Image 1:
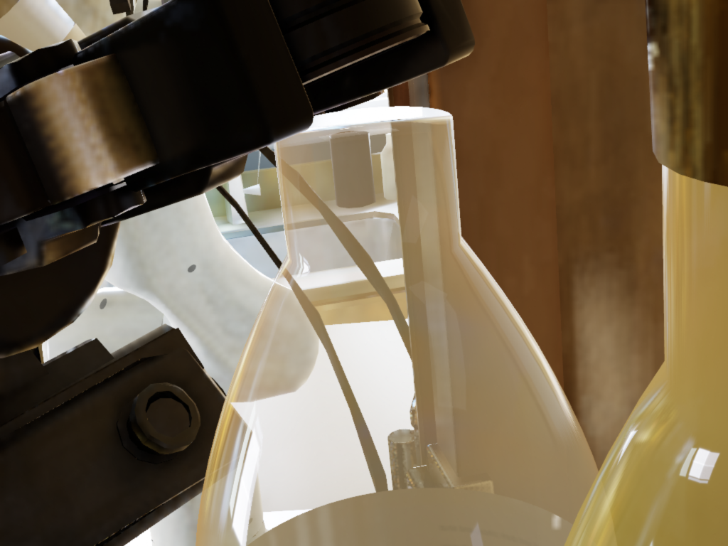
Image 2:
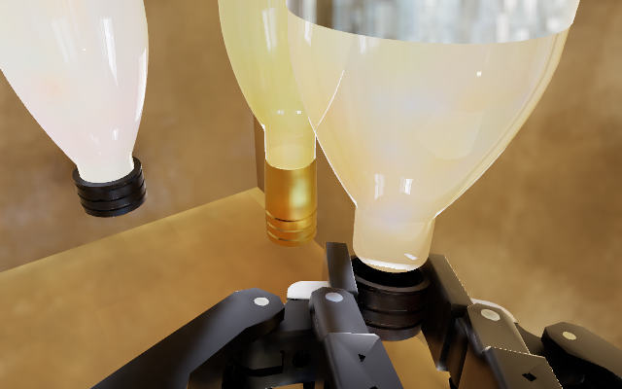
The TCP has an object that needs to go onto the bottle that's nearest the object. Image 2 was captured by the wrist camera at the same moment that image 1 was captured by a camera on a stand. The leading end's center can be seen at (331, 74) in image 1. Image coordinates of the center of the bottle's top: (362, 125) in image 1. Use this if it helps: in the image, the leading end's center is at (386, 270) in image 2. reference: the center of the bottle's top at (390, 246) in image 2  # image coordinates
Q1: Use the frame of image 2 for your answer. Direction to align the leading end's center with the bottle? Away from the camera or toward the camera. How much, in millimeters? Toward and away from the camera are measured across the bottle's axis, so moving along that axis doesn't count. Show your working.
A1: Image 2: leading end at (386, 270), bottle at (390, 246)
Image 1: leading end at (331, 74), bottle at (362, 125)
Let g be the gap along the axis, d the offset away from image 2's camera, and s the offset to the right in image 2
s ≈ -0.4 mm
In image 2 it looks 8.0 mm out along the axis: 0.78 g - 0.63 d = 8.0
In image 1 it looks -3.6 mm across the axis (right is positive): 0.84 d + 0.55 s = -3.6
Solving: g = 7.0 mm, d = -4.0 mm
Final answer: away, 4.0 mm
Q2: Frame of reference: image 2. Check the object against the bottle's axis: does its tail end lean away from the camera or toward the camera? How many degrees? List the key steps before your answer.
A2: Leading end at (386, 270)
10 mm back along its center line: (381, 297)
If it were straight, that would be at (383, 291)
The difference has a component of 7.0 px toward the camera
At about 2.1 px/mm, that's 7.0 / 2.1 = 3.3 mm
Its tail end leans asin(3.3 / 10) = 19° that way, so its leading end points away from the camera
Final answer: toward, 19°
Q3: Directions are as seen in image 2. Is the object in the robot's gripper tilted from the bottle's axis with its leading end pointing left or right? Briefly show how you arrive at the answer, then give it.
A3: Leading end at (386, 270)
10 mm back along its center line: (381, 297)
If it were straight, that would be at (383, 291)
The difference has a component of 1.1 px left
At about 2.97 px/mm, that's 1.1 / 2.97 = 0.4 mm
Its tail end leans asin(0.4 / 10) = 2° that way, so its leading end points right
Final answer: right
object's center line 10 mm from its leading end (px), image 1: (302, 6)
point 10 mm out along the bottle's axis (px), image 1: (355, 52)
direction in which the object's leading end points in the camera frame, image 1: [0.39, 0.91, 0.15]
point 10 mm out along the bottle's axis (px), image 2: (387, 268)
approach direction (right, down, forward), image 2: [0.01, -0.83, -0.55]
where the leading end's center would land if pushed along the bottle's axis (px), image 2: (388, 254)
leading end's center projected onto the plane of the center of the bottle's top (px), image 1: (336, 124)
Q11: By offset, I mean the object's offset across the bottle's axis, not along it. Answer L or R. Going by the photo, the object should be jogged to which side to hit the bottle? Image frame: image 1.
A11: R
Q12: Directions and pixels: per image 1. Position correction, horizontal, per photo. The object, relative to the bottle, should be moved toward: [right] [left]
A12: Right
